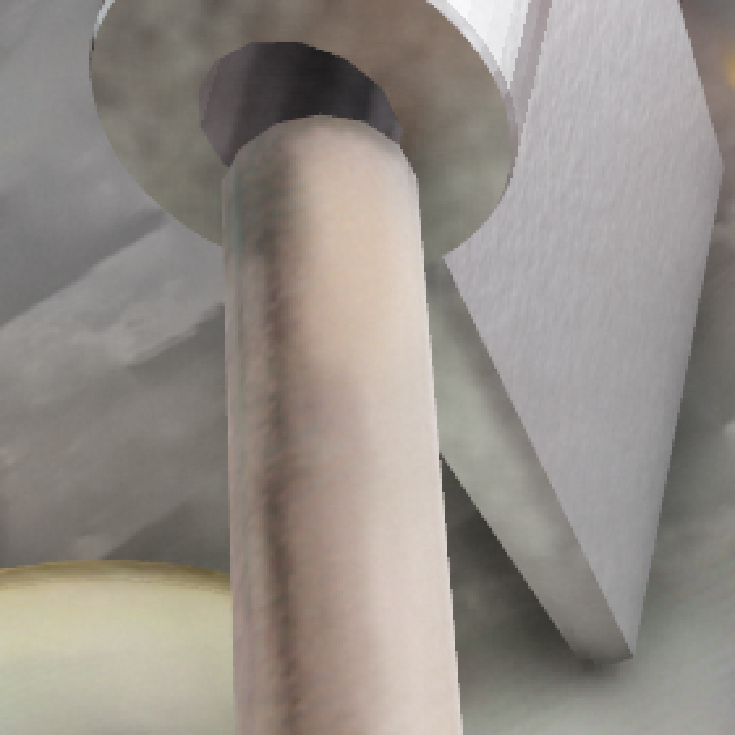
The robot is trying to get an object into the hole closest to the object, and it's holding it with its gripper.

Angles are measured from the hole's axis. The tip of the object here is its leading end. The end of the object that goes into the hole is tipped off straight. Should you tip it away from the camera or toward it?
toward
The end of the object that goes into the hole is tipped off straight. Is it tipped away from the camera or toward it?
away
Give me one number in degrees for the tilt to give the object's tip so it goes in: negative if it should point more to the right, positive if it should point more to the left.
-12.9°
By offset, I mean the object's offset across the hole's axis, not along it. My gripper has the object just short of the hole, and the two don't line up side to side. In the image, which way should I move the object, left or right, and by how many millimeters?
Left, 2 mm
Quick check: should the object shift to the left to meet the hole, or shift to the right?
It should shift to the left.
